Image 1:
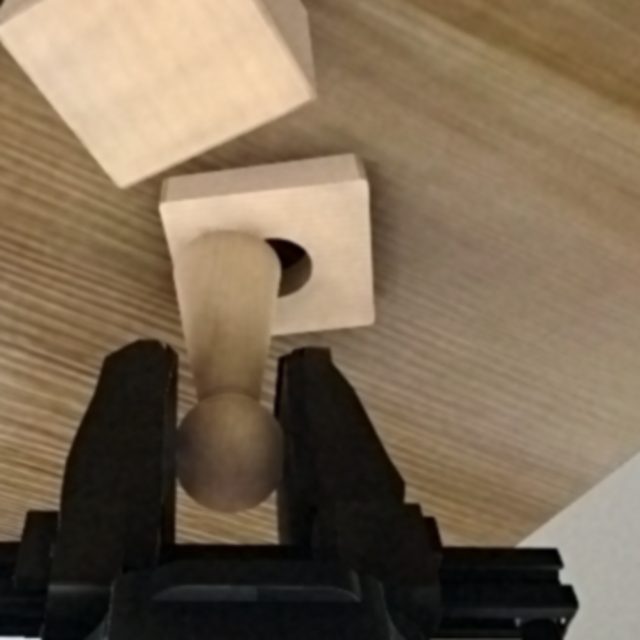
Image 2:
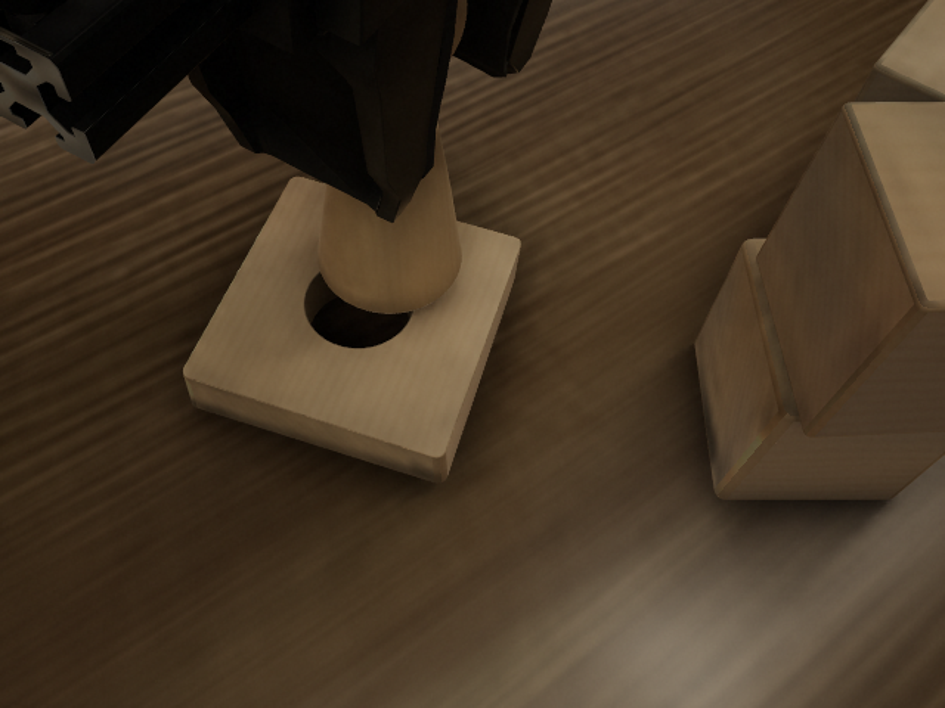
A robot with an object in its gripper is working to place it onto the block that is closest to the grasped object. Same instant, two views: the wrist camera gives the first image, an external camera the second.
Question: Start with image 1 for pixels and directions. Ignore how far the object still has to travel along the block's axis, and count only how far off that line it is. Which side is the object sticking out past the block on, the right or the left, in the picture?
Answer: left
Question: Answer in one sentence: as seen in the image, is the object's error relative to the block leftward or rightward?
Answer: Its error is leftward.
